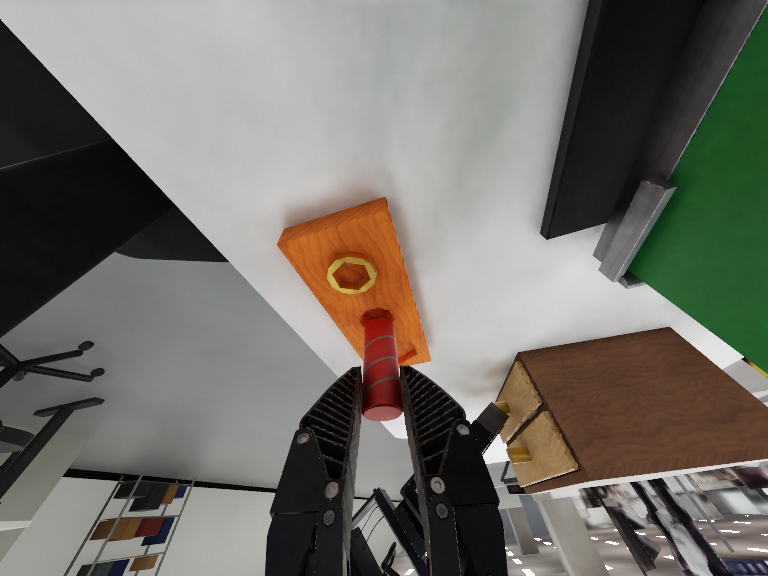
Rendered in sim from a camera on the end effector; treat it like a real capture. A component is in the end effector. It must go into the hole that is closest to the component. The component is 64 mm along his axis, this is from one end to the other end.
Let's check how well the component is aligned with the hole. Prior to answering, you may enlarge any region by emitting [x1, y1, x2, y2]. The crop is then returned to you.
[310, 300, 470, 460]
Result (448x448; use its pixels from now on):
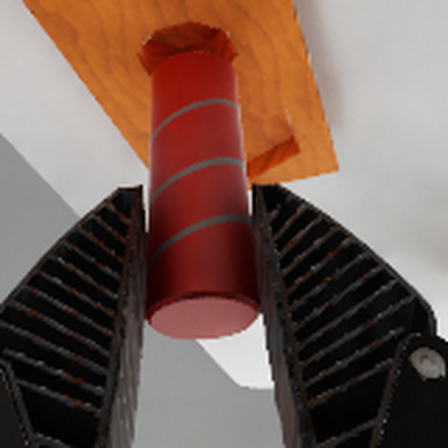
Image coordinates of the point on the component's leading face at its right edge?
(236, 74)
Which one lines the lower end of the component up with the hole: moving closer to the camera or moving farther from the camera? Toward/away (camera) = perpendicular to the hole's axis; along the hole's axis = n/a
Closer
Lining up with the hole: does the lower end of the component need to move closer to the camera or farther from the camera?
Closer
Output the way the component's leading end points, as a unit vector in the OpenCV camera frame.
[-0.05, -0.65, 0.76]
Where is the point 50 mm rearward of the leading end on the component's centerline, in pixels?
(200, 252)
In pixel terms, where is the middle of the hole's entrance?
(187, 55)
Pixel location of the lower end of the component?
(193, 77)
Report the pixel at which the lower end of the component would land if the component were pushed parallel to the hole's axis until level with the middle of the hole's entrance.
(192, 61)
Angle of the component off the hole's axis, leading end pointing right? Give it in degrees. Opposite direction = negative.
2
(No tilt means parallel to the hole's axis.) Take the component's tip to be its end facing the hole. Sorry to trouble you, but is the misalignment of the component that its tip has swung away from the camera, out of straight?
Yes
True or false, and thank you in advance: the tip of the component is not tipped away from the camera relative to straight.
False
